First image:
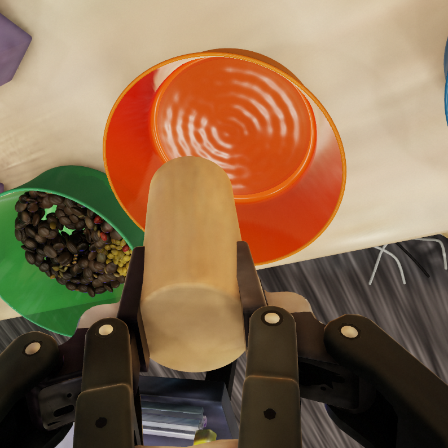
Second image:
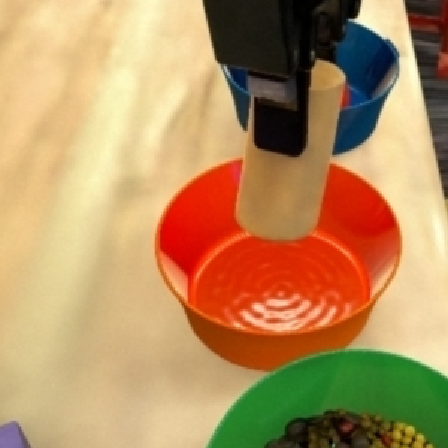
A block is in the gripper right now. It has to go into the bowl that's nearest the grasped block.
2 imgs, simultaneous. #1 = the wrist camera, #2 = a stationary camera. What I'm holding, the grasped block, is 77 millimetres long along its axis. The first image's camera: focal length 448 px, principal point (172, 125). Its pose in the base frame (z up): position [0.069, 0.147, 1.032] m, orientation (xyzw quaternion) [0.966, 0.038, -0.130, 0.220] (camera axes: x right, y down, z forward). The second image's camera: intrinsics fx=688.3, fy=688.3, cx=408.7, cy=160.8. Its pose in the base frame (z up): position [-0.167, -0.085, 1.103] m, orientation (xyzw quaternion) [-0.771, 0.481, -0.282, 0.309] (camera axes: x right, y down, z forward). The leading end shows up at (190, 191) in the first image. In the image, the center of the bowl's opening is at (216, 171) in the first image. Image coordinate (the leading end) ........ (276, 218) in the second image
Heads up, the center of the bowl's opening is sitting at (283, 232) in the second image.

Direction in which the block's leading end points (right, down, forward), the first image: [0.05, -0.43, 0.90]
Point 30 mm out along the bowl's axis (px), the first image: (203, 206)
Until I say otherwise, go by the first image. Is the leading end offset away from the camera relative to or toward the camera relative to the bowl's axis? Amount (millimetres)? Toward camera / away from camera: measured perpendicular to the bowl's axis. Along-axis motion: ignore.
Away, 3.4 mm
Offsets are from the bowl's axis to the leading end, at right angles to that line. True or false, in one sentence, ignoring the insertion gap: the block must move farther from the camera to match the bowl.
False, it must not move farther from the camera.
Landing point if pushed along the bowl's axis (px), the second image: (276, 244)
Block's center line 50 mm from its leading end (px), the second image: (290, 125)
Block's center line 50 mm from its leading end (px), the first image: (189, 268)
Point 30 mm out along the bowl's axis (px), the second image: (284, 189)
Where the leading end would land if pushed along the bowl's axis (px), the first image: (199, 170)
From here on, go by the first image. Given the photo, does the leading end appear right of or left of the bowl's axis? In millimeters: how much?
Left, 7.9 mm
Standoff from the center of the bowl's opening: 18.7 mm
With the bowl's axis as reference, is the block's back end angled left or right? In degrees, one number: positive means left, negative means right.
-12.3
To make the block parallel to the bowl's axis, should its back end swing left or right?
Left
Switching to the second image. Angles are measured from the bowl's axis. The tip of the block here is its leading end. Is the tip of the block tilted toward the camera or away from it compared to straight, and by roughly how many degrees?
Toward the camera, 11.2°
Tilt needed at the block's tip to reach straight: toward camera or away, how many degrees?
Away, 11.2°
